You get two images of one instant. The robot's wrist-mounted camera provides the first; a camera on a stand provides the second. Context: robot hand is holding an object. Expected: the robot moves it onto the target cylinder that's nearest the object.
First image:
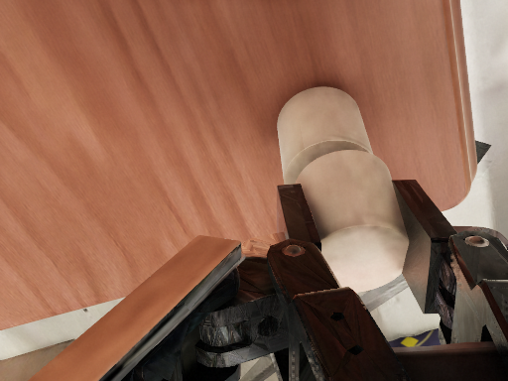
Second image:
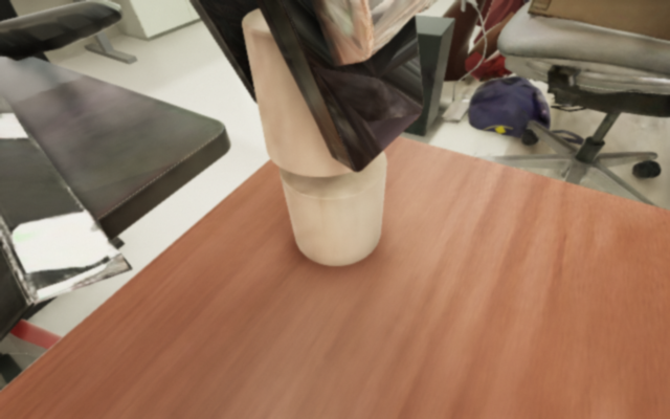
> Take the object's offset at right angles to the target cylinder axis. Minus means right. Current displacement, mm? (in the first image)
-3 mm
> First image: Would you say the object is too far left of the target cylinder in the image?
No
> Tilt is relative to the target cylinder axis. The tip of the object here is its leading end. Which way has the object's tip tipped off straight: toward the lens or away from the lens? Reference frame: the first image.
Toward the lens, by 4°.
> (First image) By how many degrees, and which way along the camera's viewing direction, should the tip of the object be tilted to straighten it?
4° away from the camera
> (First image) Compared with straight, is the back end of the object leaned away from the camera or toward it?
Away from the camera
